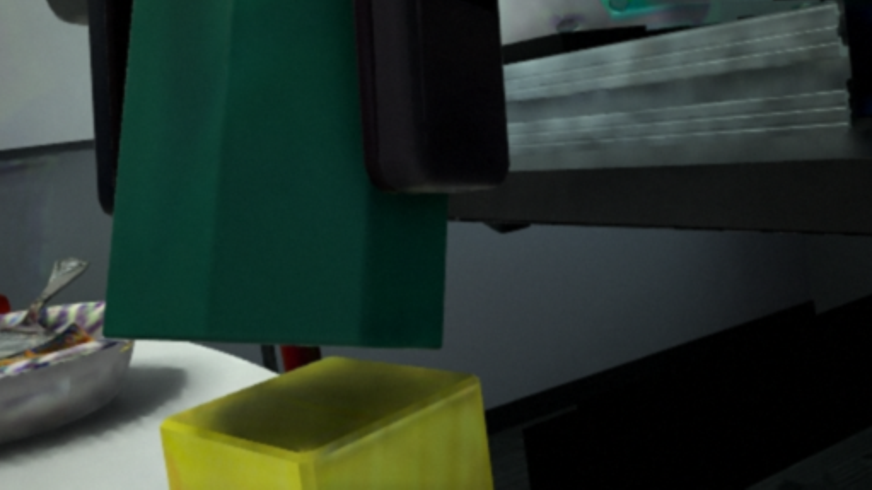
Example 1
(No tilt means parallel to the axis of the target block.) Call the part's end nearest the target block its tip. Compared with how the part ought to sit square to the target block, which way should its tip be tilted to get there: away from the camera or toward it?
Away from the camera

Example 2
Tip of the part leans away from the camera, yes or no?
No

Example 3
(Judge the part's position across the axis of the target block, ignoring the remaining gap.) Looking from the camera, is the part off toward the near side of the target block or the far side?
Near side

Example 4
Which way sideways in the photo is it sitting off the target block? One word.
left

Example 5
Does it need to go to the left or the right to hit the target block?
right

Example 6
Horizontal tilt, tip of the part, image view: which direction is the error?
Left

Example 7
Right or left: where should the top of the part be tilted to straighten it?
left

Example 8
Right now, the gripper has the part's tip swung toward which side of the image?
Left
